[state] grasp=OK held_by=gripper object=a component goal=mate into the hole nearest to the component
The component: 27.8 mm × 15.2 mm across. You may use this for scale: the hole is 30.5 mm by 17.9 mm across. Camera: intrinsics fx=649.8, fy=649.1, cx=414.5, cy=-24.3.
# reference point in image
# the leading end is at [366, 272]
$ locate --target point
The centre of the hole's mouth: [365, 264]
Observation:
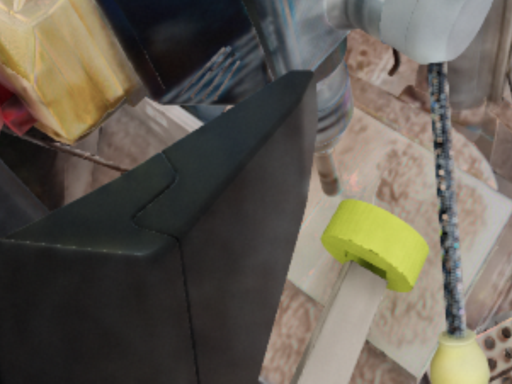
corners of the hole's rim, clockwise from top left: [344, 248], [386, 271], [386, 279], [344, 257]
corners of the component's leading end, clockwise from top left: [343, 263], [352, 259], [389, 281], [379, 284]
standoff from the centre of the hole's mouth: 3.8 mm
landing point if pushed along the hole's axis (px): [368, 266]

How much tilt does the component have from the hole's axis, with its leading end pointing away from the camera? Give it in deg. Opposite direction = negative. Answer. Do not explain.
1.9

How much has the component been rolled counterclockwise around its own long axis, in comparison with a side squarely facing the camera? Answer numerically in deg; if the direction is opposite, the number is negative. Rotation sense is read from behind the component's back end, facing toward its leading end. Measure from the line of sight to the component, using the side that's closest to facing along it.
-17.3

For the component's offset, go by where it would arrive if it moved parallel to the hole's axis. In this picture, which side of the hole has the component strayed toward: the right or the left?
It has strayed toward the right.

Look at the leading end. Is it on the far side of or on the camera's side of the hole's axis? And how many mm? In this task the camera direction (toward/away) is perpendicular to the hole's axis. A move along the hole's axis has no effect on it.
Hard to tell from this view: somewhere between 13.0 mm to the camera's side and 5.0 mm to the far side. I'd look again from closer, or from another side.

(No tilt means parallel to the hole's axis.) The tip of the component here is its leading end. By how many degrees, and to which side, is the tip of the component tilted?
4.0° to the left

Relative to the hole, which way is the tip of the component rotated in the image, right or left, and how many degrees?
Left, 4.0 degrees

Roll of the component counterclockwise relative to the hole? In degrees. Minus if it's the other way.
-23.9
